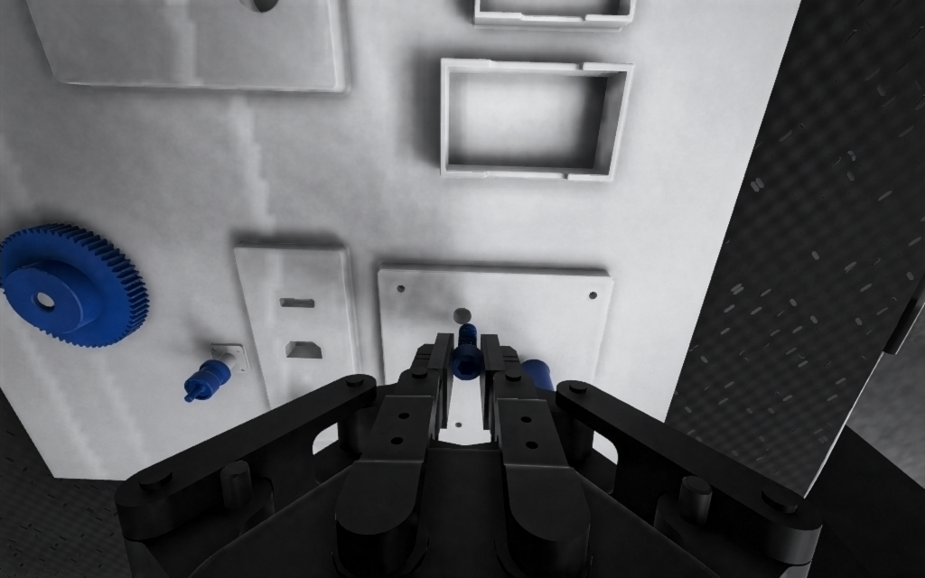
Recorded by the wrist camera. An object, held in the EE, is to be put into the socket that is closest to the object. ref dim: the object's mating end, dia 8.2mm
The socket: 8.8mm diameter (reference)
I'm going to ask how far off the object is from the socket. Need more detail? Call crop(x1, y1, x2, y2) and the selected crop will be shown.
crop(430, 290, 530, 390)
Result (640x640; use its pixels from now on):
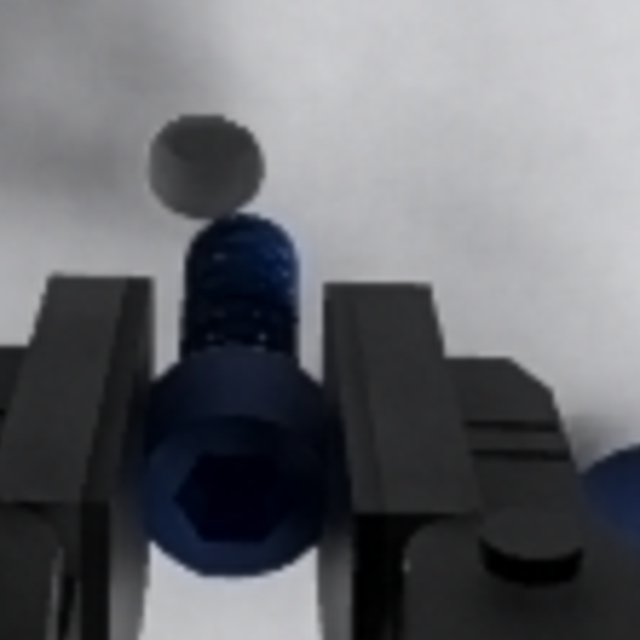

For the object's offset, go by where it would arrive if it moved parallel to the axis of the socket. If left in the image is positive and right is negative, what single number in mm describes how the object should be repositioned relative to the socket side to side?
+3.0 mm

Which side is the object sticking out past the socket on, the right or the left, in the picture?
right

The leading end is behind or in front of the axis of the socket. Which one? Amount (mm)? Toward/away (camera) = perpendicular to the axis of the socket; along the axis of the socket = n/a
2.7 mm behind

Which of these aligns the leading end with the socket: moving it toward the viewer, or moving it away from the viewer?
toward

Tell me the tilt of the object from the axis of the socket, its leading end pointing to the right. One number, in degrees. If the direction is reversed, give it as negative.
0
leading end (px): (241, 260)
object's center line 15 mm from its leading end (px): (237, 378)
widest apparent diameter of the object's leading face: 114 px
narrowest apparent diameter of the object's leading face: 97 px
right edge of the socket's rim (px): (263, 170)
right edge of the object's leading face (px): (298, 262)
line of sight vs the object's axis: 32°
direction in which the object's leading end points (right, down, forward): [0.03, -0.43, 0.90]
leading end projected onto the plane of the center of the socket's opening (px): (242, 200)
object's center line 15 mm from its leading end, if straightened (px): (239, 374)
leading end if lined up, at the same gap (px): (201, 227)
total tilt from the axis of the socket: 1°
